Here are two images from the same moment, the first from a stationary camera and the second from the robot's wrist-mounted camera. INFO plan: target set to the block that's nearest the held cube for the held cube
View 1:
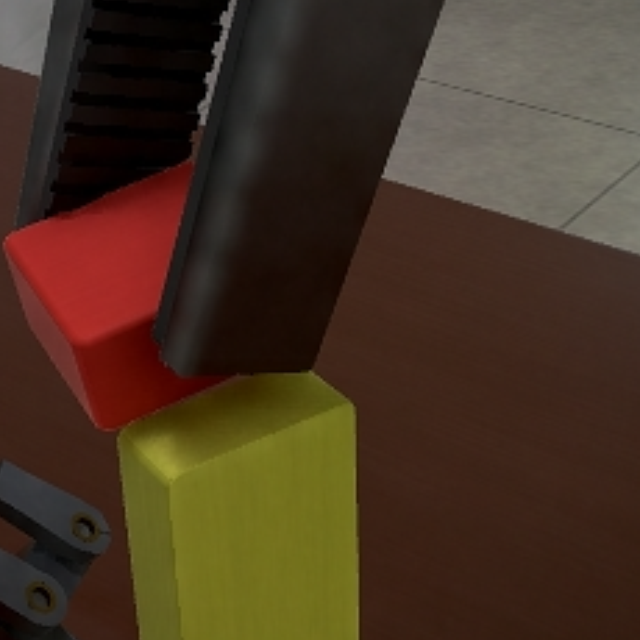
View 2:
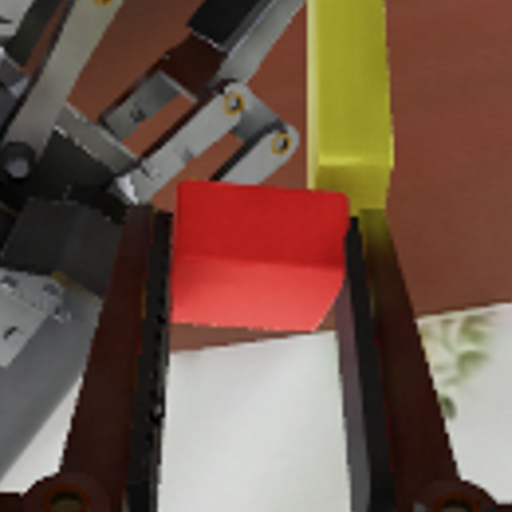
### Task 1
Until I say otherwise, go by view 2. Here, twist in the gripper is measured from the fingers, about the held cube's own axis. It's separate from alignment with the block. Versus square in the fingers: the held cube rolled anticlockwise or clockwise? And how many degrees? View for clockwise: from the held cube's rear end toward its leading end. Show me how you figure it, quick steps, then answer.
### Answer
Across its leading end, its midline runs from (169, 213) to (332, 226)
Square in the fingers, that would run from (168, 218) to (334, 222)
So it's rolled about 7° clockwise
Answer: 7 degrees clockwise
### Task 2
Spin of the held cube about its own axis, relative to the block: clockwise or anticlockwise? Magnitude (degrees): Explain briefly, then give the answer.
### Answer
Across its leading end, its midline runs from (169, 213) to (332, 226)
Matched to the block, that would run from (168, 218) to (334, 222)
So it's rolled about 8° clockwise
Answer: 8 degrees clockwise
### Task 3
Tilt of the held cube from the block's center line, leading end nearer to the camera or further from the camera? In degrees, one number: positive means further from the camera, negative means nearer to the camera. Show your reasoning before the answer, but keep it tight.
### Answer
If it were straight, the held cube would be seen about 55° from end-on
It's seen about 64° from end-on
Its rear end leans 64 - 55 = 9° further from the camera, so its leading end points nearer to the camera
Answer: -9
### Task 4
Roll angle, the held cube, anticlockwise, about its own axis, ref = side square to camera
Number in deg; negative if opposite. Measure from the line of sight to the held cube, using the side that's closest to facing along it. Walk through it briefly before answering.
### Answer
Across its leading end, its midline runs from (169, 213) to (332, 226)
Square to the camera, that would run from (168, 219) to (334, 221)
So it's rolled about 9° clockwise
Answer: -9
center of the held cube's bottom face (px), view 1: (162, 335)
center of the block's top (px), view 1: (236, 412)
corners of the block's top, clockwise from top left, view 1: (115, 424), (297, 353), (356, 399), (168, 477)
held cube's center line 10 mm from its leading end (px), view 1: (147, 276)
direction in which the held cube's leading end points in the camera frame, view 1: [0.18, 0.77, 0.61]
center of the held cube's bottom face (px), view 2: (251, 220)
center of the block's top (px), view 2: (348, 208)
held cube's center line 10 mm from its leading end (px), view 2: (250, 271)
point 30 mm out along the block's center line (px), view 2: (352, 354)
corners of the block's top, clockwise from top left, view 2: (316, 159), (394, 161), (376, 252), (306, 250)
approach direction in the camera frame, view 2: [0.03, -0.76, 0.64]
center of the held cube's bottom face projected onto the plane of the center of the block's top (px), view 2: (252, 207)
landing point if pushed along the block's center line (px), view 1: (164, 353)
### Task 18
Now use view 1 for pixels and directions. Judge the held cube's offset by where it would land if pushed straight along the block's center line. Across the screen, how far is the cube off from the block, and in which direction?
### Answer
8.9 mm to the left
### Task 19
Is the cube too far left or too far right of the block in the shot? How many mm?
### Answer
Left, 8.9 mm
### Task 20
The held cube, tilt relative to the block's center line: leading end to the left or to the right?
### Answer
right
